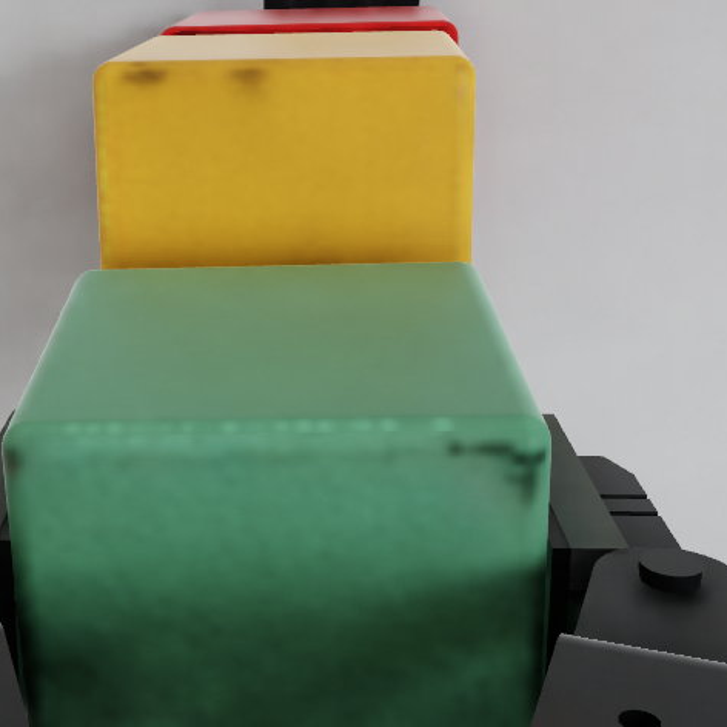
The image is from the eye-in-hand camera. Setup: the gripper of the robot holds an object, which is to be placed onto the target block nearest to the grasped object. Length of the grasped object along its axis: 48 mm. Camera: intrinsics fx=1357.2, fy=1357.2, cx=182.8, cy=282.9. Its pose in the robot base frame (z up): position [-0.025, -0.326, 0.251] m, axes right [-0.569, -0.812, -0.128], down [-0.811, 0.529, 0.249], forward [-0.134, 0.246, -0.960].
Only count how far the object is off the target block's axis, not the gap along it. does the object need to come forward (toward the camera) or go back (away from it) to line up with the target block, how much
forward, 22 mm
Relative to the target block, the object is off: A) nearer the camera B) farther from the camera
B
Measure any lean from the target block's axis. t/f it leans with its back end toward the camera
false
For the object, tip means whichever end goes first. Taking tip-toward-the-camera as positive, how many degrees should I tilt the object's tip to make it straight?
-3 degrees
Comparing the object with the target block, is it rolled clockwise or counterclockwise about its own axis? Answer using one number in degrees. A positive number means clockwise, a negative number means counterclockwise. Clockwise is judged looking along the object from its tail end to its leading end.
-1
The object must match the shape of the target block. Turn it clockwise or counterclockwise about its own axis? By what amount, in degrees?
1 deg clockwise
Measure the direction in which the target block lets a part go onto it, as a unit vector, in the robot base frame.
[0.00, 0.00, -1.00]
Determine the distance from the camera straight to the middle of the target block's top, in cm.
17.0 cm
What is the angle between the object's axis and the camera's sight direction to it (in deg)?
25
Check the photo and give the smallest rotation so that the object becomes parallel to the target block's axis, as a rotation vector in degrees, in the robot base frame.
[-1, 5, 0]
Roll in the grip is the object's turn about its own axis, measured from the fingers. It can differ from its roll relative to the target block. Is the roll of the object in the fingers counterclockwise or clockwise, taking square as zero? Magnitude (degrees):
1 deg counterclockwise
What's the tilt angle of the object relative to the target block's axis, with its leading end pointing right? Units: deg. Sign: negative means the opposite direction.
-4
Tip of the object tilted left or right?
Left
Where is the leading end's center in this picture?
(279, 444)
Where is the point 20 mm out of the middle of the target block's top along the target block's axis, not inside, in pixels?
(270, 291)
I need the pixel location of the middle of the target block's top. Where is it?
(281, 250)
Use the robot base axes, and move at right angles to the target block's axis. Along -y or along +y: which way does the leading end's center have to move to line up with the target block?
-y
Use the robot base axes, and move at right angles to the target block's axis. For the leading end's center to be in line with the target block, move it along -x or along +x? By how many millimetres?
19 mm +x
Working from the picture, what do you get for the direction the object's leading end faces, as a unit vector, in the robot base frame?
[0.09, 0.01, -1.00]
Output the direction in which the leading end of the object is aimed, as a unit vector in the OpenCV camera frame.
[0.07, -0.31, 0.95]
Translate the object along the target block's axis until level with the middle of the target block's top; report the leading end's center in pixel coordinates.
(283, 419)
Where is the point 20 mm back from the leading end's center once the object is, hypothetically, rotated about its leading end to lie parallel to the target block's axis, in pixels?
(268, 511)
